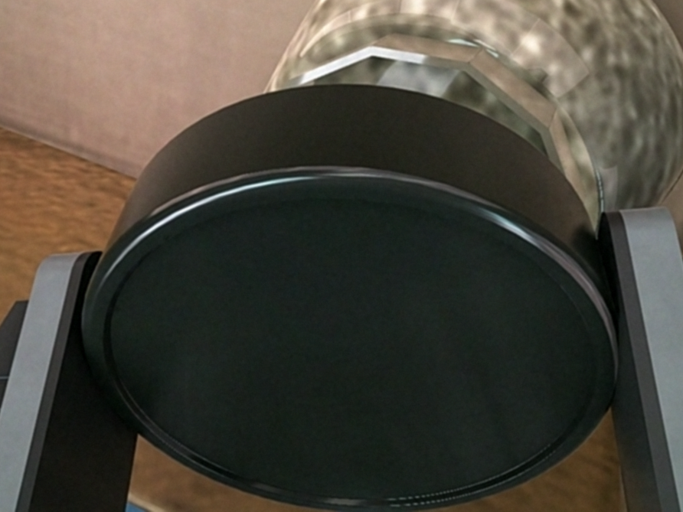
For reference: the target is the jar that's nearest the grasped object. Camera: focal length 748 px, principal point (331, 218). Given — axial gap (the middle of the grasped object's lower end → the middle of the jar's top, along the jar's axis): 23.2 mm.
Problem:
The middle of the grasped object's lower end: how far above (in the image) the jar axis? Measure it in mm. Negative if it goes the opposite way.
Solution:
0.1
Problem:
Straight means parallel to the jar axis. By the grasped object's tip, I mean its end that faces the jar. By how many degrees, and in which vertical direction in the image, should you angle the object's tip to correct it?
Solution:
18° down
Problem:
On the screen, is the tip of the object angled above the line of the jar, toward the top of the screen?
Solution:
Yes
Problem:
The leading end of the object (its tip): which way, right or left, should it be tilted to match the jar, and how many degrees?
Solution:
Right, 14°
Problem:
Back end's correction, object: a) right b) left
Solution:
b
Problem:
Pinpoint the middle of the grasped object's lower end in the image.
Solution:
(353, 286)
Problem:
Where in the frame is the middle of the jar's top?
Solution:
(394, 224)
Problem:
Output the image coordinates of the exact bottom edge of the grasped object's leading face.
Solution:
(355, 420)
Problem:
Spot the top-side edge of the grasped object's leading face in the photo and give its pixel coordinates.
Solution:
(350, 81)
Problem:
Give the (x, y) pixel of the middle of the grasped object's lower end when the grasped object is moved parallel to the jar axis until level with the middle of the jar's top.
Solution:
(398, 224)
